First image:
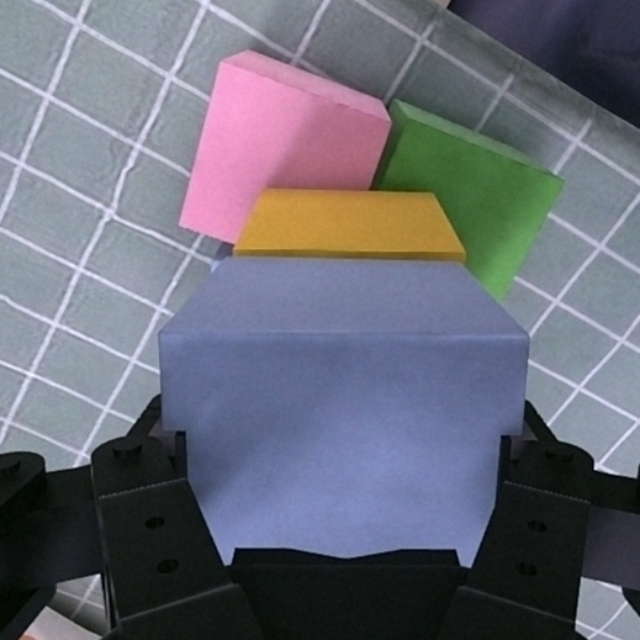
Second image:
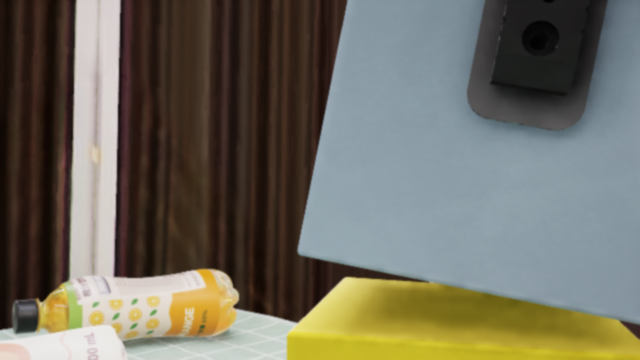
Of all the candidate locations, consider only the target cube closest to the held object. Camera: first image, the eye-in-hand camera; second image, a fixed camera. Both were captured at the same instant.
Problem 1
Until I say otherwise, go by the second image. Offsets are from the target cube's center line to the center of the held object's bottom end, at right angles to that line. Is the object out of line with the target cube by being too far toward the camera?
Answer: No
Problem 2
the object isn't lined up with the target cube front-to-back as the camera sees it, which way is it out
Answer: back, away from the camera
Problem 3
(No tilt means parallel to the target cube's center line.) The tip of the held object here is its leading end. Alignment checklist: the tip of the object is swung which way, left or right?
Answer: left
